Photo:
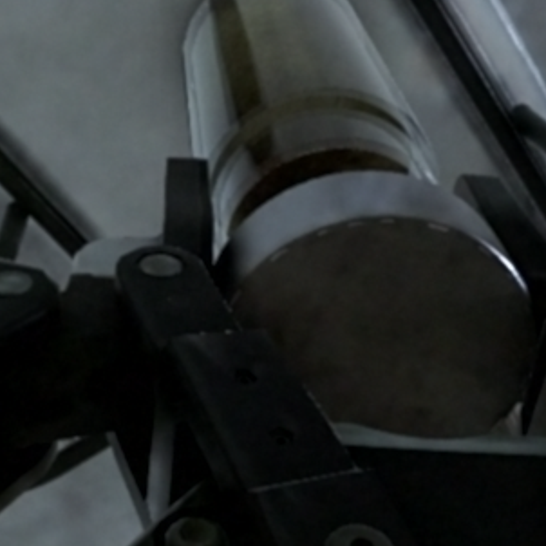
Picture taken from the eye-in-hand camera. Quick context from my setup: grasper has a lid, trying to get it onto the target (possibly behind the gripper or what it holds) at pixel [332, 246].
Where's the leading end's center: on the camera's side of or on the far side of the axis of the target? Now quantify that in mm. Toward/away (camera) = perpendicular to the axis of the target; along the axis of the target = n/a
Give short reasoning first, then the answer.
Leading end at [354, 310], target at [332, 246]
Gap along the axis ≈ 20.7 mm
Pushed straight on, it lands at [331, 237]
Its miss has a component of 8.5 px towards the camera
Scale that way ≈ 5.12 px/mm
Offset = 8.5 / 5.12 = 1.7 mm
Final answer: 1.7 mm to the camera's side
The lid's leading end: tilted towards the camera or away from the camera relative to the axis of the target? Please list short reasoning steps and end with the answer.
Leading end at [354, 310]
10 mm back along its center line: [366, 347]
If it were straight, that would be at [367, 351]
The difference has a component of 4.0 px towards the camera
At about 5.7 px/mm, that's 4.0 / 5.7 = 0.7 mm
Its rear end leans asin(0.7 / 10) = 4° that way, so its leading end points away from the camera
Final answer: away
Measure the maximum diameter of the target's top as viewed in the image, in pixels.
238
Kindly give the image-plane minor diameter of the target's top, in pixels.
196
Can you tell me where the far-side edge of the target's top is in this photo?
[360, 335]
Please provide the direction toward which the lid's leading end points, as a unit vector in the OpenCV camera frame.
[-0.03, -0.47, 0.88]
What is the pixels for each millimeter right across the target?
6.1
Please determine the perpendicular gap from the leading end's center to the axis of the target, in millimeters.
1.7
